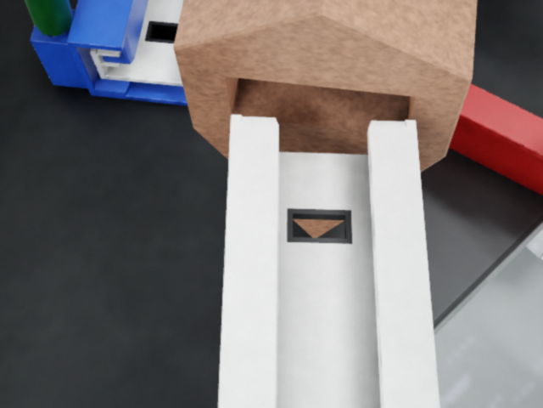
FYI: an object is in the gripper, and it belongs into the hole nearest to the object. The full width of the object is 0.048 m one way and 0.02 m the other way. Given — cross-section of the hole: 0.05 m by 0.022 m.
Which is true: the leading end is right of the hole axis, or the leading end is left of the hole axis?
right
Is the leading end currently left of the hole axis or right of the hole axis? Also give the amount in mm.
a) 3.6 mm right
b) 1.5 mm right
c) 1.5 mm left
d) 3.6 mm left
b
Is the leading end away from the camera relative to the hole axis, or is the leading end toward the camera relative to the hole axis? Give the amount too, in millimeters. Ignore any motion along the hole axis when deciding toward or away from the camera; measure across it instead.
toward, 0.2 mm
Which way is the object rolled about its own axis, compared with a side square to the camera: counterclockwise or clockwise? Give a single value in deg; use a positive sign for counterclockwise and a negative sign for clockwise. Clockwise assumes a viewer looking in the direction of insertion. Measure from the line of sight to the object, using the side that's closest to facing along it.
-5
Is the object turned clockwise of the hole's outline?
Yes.
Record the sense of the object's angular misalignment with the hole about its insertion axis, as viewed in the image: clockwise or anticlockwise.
clockwise
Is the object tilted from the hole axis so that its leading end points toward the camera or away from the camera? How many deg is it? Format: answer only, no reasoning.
away, 7°
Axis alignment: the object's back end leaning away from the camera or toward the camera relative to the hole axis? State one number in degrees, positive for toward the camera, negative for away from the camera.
7
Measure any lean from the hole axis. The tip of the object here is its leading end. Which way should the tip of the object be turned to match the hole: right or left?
Right
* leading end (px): (320, 137)
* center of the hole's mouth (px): (318, 107)
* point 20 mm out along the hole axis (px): (309, 173)
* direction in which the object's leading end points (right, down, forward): [0.01, -0.87, 0.49]
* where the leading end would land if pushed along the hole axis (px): (324, 107)
